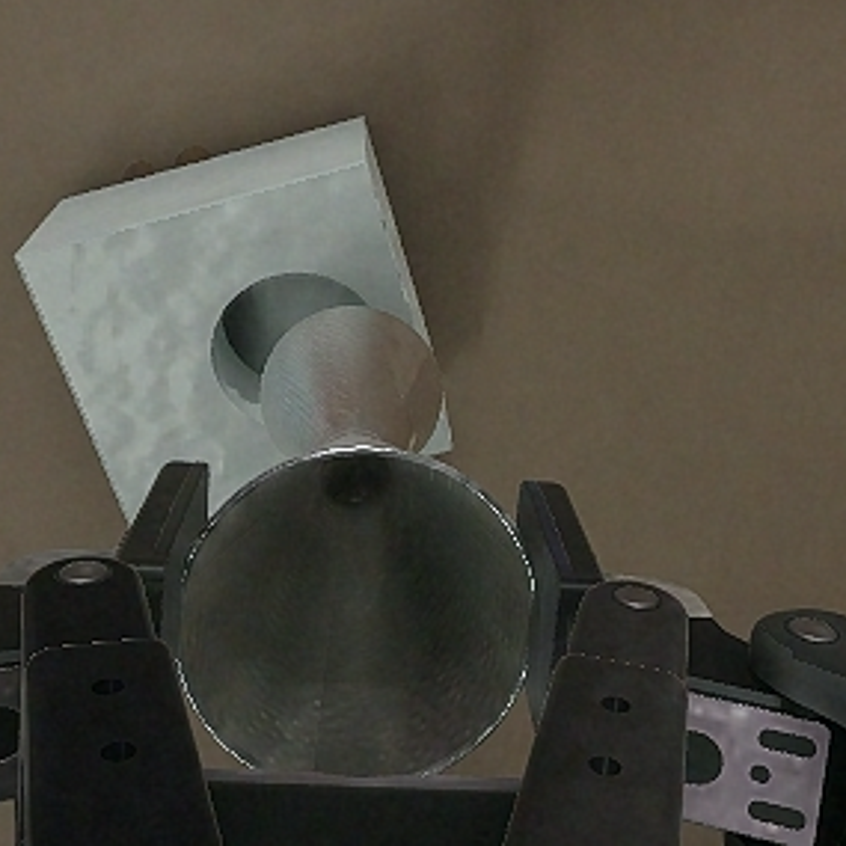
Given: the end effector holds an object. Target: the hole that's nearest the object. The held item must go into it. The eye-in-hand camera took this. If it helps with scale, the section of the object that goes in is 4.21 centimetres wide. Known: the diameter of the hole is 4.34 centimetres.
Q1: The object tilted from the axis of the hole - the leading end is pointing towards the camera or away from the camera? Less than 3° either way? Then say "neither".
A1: Away
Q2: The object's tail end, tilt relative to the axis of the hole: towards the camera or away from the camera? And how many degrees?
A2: Towards, 11.5°
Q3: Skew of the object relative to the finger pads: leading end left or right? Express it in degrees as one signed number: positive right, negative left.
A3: -1.7
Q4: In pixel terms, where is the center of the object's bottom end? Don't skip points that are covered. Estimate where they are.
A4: [352, 394]
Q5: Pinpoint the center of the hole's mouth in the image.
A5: [298, 353]
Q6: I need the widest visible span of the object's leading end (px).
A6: 183 px
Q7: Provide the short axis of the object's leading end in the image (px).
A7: 175 px
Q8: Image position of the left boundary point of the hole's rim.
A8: [210, 350]
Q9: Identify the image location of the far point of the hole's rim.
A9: [295, 430]
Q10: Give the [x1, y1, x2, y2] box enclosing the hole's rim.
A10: [211, 272, 384, 429]
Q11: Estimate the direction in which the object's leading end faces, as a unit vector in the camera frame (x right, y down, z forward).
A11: [-0.11, -0.13, 0.98]
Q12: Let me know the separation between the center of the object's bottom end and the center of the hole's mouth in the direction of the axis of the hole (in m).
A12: 0.0257 m
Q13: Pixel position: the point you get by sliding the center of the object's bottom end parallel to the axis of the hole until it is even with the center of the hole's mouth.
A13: [351, 349]
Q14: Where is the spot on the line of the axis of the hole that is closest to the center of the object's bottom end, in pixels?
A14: [294, 399]
